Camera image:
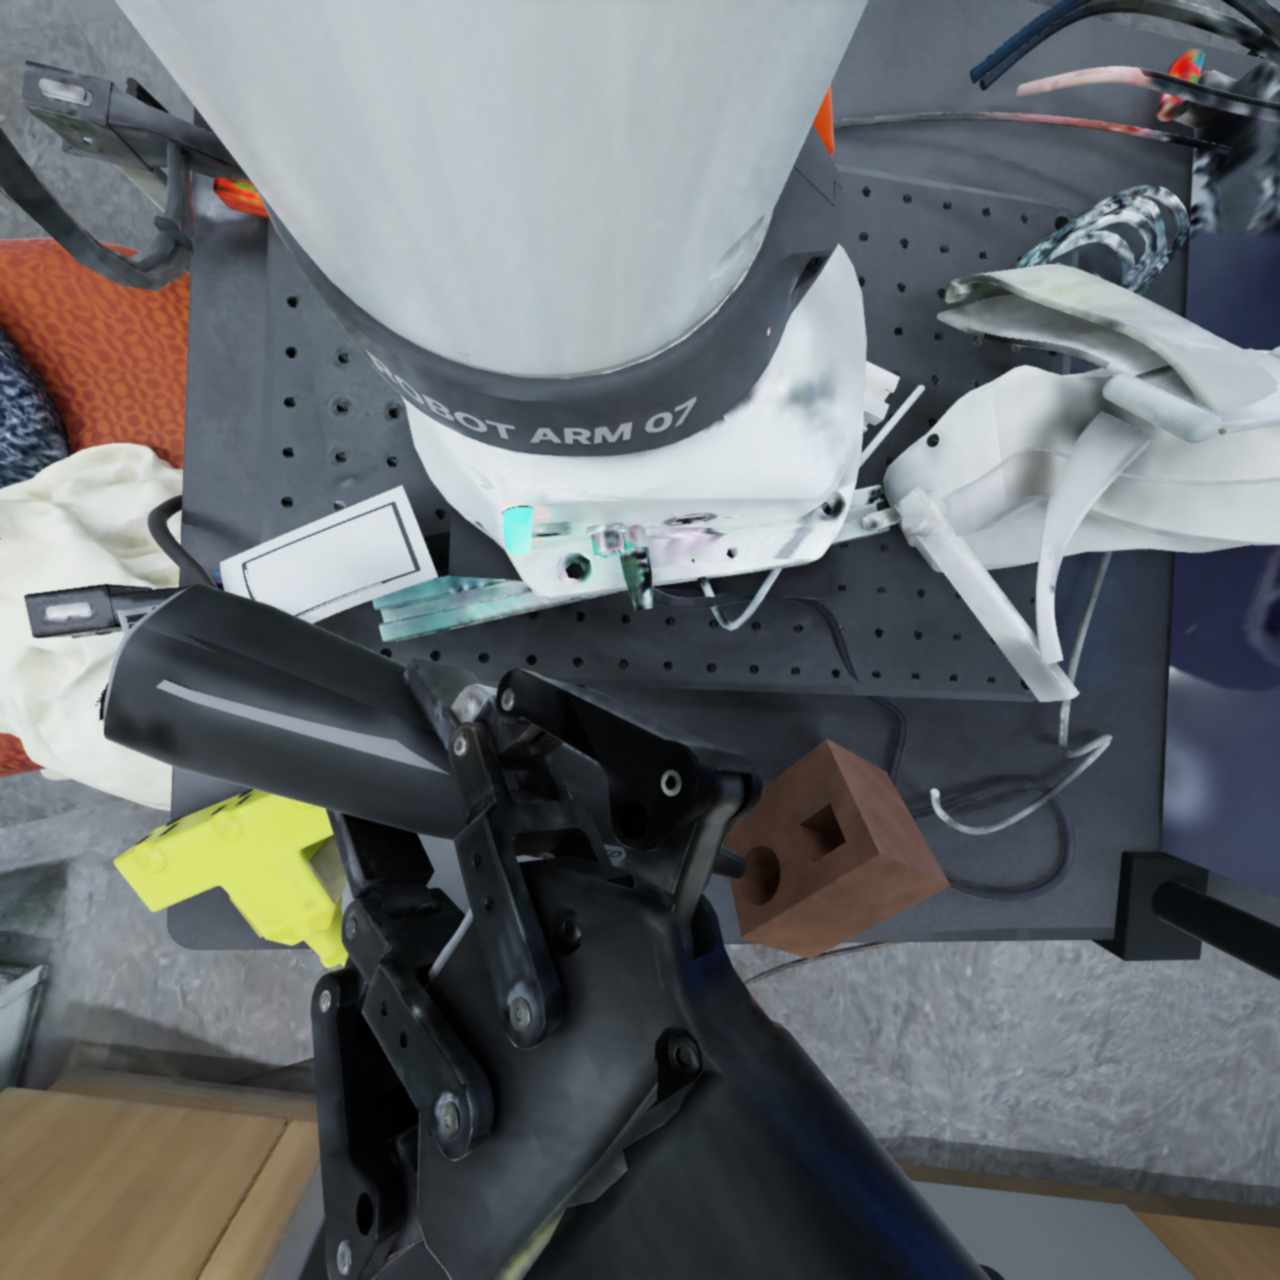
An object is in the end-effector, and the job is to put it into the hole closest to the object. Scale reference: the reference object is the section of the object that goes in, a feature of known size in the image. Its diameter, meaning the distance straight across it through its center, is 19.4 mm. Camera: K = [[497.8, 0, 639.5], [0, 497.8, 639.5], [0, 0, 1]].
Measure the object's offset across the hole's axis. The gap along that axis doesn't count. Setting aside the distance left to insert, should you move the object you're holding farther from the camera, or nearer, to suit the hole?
Farther
